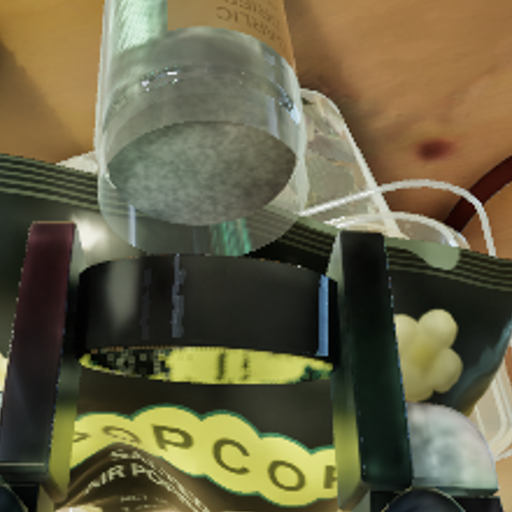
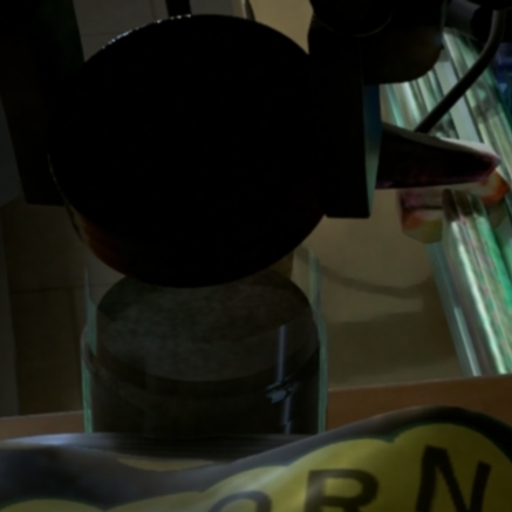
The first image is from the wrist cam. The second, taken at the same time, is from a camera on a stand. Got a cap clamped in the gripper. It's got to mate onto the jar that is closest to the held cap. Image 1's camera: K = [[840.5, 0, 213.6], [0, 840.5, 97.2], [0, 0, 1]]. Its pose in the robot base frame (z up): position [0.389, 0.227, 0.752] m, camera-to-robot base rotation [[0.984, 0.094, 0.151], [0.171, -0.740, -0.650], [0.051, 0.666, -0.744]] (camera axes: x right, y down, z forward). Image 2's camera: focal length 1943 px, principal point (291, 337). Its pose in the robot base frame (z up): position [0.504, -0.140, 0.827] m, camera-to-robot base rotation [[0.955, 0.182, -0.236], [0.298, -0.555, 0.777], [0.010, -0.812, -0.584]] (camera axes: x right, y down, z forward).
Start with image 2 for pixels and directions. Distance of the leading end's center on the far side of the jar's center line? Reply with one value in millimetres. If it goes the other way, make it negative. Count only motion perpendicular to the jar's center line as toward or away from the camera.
-0.5
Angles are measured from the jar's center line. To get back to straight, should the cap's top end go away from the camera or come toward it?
Away
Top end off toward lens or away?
toward
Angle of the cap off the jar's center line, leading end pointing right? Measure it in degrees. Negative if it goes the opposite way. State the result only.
9
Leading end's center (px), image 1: (209, 287)
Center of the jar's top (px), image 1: (201, 164)
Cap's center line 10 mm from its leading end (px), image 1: (207, 348)
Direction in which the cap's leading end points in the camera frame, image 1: [0.05, -0.90, 0.42]
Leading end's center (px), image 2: (201, 172)
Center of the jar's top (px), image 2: (204, 315)
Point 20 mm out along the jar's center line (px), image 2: (202, 214)
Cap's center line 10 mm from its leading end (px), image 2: (190, 133)
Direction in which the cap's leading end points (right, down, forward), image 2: [0.13, 0.53, 0.84]
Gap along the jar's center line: 28.3 mm
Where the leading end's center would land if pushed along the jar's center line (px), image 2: (204, 317)
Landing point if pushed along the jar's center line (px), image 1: (203, 165)
